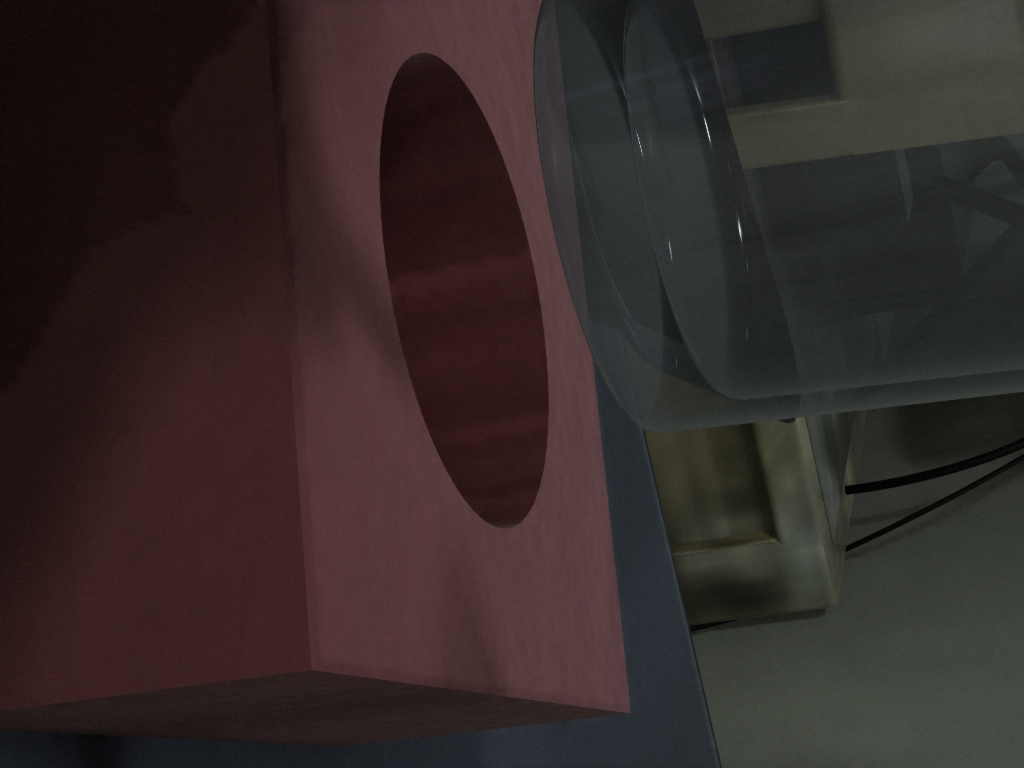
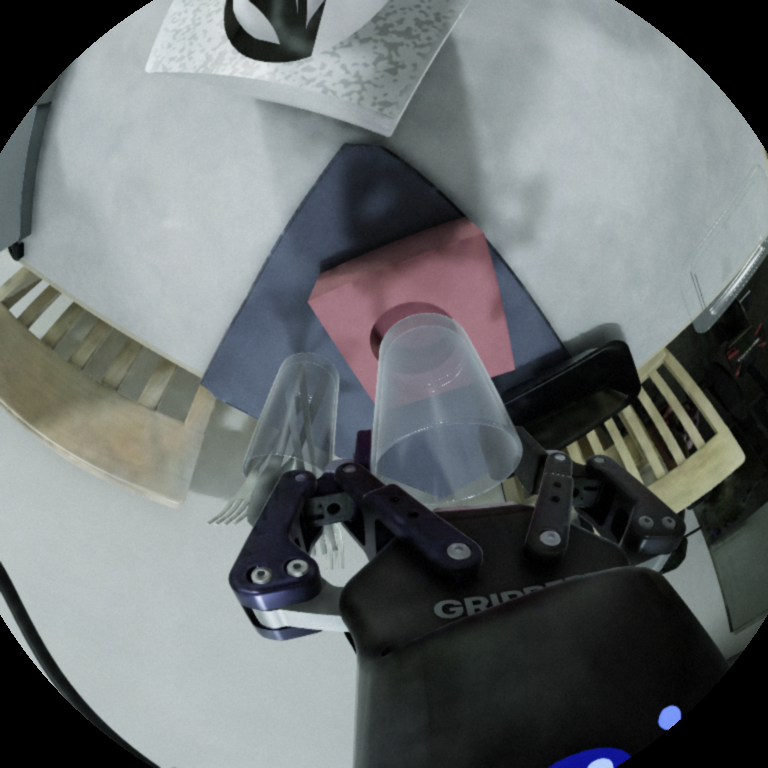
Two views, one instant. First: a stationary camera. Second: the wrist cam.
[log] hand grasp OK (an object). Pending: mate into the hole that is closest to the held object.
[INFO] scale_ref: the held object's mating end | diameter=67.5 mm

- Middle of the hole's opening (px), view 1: (473, 290)
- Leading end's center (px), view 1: (603, 208)
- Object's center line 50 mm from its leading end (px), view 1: (967, 129)
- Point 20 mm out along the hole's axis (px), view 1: (607, 265)
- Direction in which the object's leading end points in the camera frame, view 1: [-0.94, 0.18, 0.29]
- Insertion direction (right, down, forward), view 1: [-0.94, 0.16, 0.29]
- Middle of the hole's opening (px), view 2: (414, 341)
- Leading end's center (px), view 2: (424, 351)
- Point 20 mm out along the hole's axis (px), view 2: (416, 356)
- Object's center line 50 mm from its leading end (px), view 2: (435, 401)
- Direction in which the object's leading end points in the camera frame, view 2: [-0.02, -0.67, 0.74]
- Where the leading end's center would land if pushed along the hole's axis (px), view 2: (421, 334)
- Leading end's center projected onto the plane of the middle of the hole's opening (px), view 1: (460, 236)
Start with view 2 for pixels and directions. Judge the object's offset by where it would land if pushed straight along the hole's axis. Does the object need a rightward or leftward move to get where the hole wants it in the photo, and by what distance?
Leftward, 6 mm
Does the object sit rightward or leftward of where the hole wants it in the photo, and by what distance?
Rightward, 6 mm
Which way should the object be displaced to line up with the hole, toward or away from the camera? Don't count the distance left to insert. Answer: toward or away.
away
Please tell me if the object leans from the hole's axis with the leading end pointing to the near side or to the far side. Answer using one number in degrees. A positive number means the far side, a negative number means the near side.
0.5
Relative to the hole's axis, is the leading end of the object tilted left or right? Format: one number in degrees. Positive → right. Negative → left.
-0.9
